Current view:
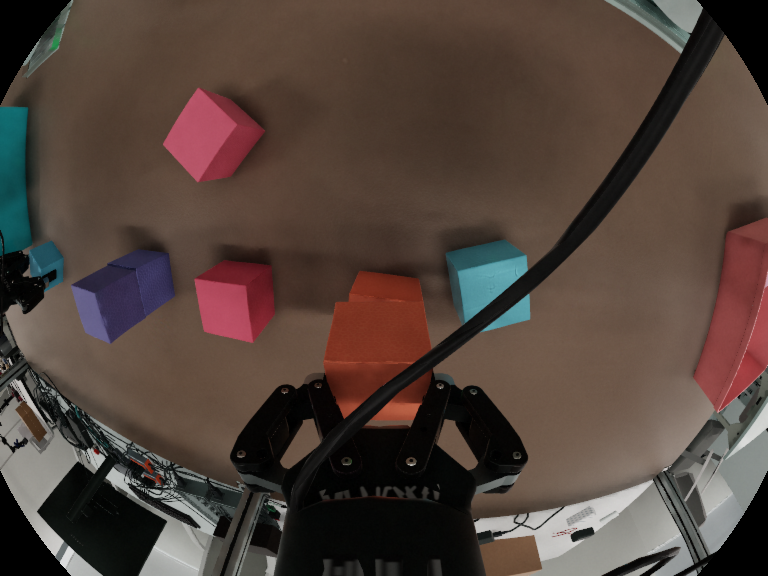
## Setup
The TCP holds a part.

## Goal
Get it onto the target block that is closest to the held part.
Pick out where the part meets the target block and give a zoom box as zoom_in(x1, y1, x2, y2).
zoom_in(300, 200, 490, 390)
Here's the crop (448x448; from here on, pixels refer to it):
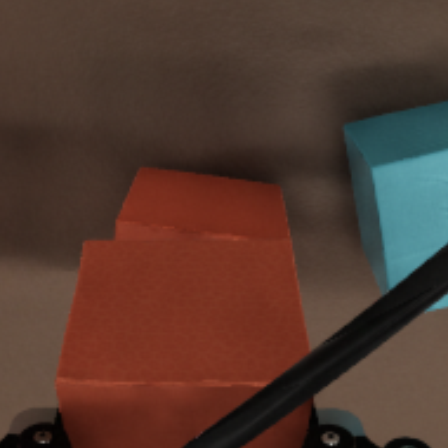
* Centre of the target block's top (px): [194, 312]
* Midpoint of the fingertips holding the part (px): [187, 372]
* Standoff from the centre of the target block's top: 22.3 mm
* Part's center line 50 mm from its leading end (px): [188, 438]
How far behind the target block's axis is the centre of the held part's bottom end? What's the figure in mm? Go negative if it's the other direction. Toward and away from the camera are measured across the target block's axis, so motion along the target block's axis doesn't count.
-13.1
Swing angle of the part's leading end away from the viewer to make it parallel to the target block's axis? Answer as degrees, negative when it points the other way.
+10
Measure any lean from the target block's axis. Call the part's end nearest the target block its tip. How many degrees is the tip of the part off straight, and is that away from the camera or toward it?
10°, toward the camera
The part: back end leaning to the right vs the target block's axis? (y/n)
Yes
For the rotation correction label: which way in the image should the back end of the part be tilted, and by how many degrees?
Left, 4°
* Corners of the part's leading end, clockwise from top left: [82, 237], [292, 236], [277, 376], [99, 377]
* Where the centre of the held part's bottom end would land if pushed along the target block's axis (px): [192, 280]
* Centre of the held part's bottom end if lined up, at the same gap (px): [190, 348]
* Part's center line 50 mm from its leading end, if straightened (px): [175, 414]
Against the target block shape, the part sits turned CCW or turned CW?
CCW
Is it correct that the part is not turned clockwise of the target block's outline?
Yes
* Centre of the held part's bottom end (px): [188, 313]
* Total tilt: 11°
